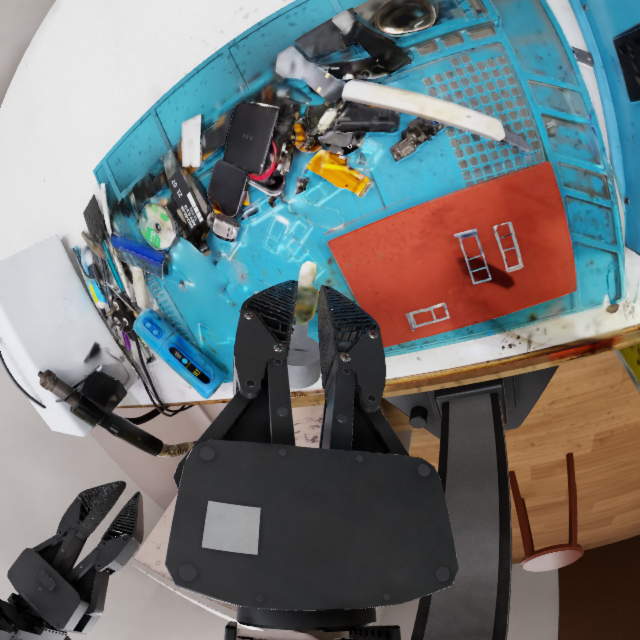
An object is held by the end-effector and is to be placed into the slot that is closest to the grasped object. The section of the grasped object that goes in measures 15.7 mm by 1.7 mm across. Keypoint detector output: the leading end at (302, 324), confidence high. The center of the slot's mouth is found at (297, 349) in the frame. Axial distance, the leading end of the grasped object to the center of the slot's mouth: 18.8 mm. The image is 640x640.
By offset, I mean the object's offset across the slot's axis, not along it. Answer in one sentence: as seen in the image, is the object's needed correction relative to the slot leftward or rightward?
Its needed correction is leftward.
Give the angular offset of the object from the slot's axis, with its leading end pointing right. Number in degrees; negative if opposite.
0
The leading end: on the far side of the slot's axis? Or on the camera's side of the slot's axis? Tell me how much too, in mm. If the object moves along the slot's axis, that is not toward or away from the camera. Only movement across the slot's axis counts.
Far side, 3.3 mm
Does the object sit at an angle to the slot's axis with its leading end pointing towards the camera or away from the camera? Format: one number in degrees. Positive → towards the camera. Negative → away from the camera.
3
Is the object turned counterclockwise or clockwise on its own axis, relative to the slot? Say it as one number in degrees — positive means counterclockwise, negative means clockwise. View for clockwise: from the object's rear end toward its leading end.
7
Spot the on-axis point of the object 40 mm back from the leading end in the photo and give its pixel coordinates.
(306, 268)
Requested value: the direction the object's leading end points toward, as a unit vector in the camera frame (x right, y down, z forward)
[-0.09, 0.86, 0.50]
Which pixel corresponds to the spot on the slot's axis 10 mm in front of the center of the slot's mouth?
(298, 338)
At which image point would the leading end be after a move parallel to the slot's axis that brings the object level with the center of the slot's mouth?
(301, 347)
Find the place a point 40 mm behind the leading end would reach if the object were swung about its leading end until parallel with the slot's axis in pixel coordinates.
(305, 270)
